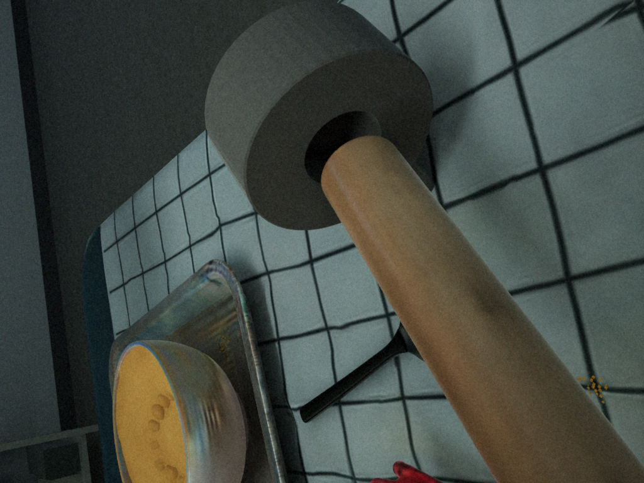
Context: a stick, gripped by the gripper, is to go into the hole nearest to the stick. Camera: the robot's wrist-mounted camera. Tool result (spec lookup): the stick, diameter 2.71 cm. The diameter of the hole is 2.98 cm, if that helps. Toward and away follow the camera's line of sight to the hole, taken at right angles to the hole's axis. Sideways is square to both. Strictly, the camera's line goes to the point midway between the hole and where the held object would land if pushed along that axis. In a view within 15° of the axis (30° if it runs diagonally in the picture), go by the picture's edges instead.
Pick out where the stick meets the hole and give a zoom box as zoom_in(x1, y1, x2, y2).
zoom_in(250, 10, 620, 380)
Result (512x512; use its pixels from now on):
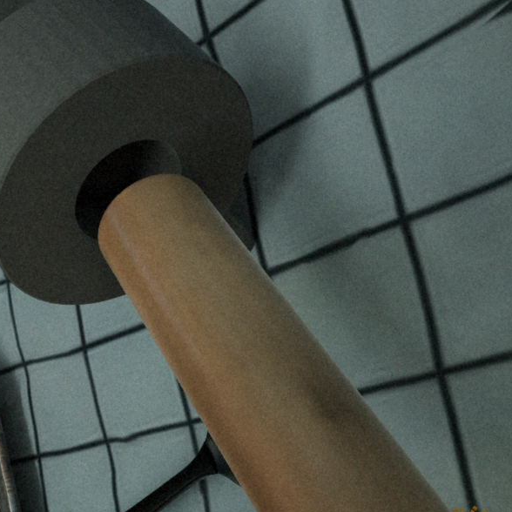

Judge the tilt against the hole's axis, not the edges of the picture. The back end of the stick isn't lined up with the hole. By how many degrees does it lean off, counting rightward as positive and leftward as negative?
-4°

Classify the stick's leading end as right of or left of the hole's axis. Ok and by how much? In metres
Left, 0.001 m

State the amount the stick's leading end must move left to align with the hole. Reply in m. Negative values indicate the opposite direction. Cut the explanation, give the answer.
-0.001

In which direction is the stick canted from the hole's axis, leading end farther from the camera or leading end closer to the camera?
Farther

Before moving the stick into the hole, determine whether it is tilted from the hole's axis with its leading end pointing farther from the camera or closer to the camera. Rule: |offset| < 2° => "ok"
Farther

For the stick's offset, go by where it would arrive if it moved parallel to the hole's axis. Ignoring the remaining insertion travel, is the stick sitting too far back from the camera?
No.

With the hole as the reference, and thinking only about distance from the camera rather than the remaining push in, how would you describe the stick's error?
Closer to the camera than the target

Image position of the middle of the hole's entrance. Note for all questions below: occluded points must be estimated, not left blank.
(129,192)

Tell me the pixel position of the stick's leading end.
(150,220)

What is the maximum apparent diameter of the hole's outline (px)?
122 px

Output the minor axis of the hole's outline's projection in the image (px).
81 px

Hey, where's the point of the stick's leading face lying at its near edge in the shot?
(122,187)

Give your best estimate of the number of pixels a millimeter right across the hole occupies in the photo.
4.1

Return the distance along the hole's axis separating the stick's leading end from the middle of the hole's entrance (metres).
0.015 m

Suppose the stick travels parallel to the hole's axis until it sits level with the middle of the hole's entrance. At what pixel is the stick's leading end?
(119,184)
